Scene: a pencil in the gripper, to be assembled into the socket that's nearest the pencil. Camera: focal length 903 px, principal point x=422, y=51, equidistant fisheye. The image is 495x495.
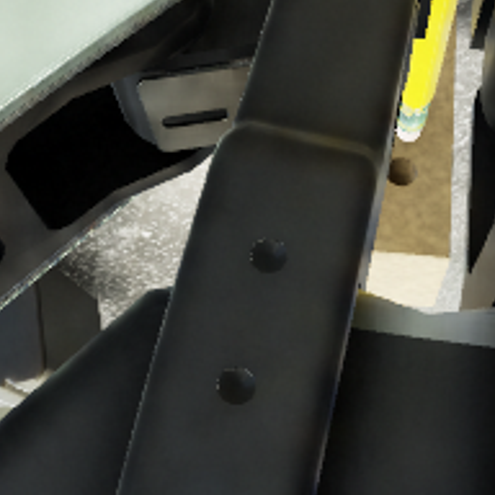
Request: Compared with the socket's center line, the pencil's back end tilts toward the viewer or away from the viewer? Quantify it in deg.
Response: 11° toward
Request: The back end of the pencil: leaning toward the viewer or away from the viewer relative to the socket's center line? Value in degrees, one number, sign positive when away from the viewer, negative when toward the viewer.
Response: -11
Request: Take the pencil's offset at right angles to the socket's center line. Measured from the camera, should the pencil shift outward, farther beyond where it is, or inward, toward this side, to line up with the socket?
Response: Outward
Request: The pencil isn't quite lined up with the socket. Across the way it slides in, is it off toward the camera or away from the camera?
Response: toward
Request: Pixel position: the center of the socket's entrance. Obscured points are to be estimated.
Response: x=401, y=171
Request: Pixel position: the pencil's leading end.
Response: x=408, y=130
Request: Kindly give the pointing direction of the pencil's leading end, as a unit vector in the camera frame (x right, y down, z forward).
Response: [-0.09, 0.43, 0.90]
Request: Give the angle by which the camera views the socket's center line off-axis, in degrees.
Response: 30
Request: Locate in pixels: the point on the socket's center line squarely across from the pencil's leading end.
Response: x=411, y=120
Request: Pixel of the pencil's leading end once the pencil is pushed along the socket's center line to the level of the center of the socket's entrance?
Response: x=398, y=181
